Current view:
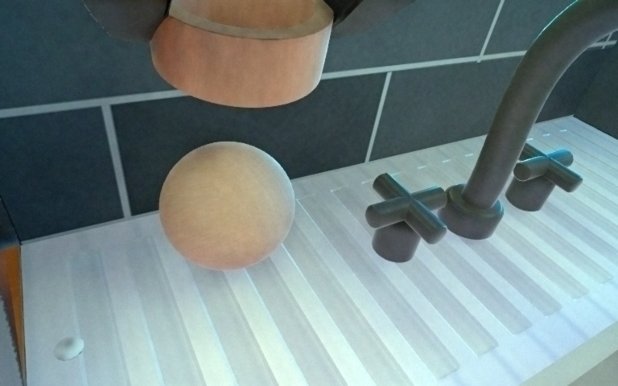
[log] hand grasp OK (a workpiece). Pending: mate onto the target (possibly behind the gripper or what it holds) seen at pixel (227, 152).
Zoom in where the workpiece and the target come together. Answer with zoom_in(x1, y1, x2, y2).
zoom_in(120, 0, 400, 280)
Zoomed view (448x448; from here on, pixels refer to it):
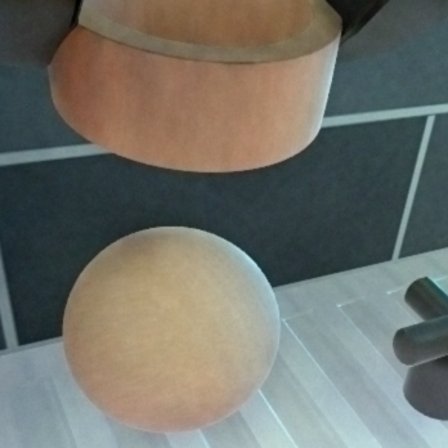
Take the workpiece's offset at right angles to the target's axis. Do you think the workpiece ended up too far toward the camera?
Yes
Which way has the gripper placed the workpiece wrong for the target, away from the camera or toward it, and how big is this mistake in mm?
Toward the camera, 1.2 mm.
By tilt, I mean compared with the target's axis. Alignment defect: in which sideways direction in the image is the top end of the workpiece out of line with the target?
Right
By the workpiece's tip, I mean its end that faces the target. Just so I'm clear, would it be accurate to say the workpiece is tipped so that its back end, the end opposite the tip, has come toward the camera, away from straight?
Yes
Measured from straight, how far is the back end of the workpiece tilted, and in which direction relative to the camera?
7°, toward the camera
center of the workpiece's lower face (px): (192, 96)
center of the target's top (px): (172, 243)
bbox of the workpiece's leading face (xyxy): [51, 36, 320, 172]
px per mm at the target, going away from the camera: 3.0
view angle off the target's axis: 57 degrees
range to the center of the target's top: 12.2 cm
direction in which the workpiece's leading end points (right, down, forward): [-0.17, 0.70, 0.70]
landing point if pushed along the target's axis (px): (188, 247)
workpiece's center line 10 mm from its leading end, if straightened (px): (193, 28)
